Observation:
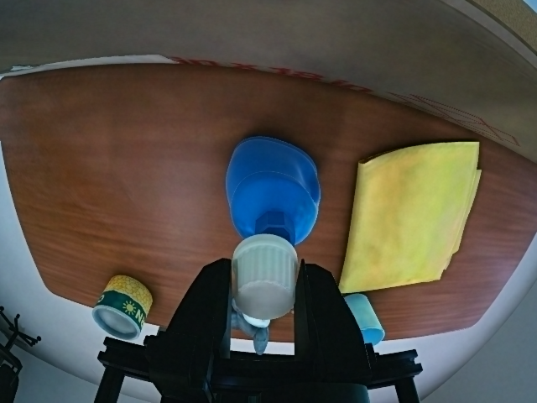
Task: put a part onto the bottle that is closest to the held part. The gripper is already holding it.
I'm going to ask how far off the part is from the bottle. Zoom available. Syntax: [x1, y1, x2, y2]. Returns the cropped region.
[180, 170, 340, 330]
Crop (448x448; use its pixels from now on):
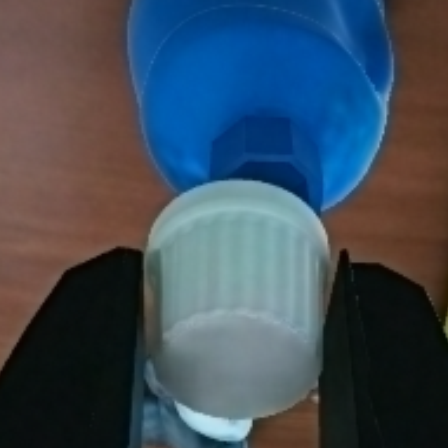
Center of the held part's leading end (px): [238, 249]
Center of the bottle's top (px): [265, 202]
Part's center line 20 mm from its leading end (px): [237, 350]
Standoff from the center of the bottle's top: 18.3 mm
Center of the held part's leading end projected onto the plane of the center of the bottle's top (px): [238, 180]
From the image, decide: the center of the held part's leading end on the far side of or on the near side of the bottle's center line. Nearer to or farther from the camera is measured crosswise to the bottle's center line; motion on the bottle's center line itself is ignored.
Near side
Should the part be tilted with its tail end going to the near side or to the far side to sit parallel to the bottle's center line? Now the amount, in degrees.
0 deg
